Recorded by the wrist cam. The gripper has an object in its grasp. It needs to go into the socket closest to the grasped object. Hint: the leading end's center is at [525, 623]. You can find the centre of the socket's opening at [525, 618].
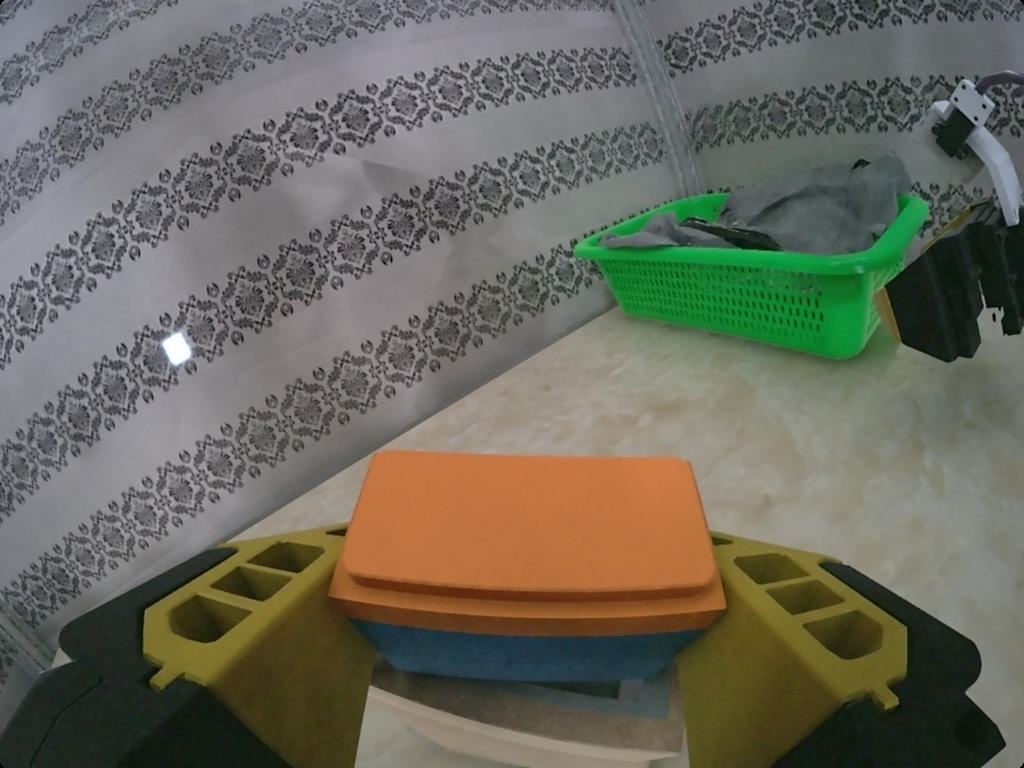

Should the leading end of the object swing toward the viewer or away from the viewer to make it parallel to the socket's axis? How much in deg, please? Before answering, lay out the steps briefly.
If it were straight, the object would be seen about 19° from end-on
It's seen about 19° from end-on
Its tail end leans 19 - 19 = 0°
Answer: 0°

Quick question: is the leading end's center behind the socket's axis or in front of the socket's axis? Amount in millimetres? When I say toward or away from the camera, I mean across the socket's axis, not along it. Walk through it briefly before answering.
Leading end at [525, 623], socket at [525, 618]
Gap along the axis ≈ 4.4 mm
Pushed straight in, it lands at [525, 628]
Its miss has a component of 10.5 px toward the viewer
Scale that way ≈ 3.36 px/mm
Offset = 10.5 / 3.36 = 3.1 mm
Answer: In front, 3.1 mm

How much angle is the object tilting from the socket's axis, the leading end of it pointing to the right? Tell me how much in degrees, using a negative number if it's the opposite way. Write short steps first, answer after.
Leading end at [525, 623]
50 mm back along its center line: [530, 523]
If it were straight, that would be at [534, 525]
The difference has a component of 3.9 px to the left
At about 6.07 px/mm, that's 3.9 / 6.07 = 0.6 mm
Its tail end leans asin(0.6 / 50) = 1° that way, so its leading end points to the right
Answer: 1

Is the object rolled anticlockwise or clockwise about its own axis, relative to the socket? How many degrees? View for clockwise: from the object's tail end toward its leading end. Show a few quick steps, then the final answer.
Across its leading end, its midline runs from [404, 614] to [646, 621]
Matched to the socket, that would run from [411, 592] to [646, 644]
So it's rolled about 12° anticlockwise
Answer: Anticlockwise, 12°
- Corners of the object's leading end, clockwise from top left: [414, 563], [640, 570], [652, 677], [394, 669]
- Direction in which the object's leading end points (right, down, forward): [0.01, 0.77, 0.63]
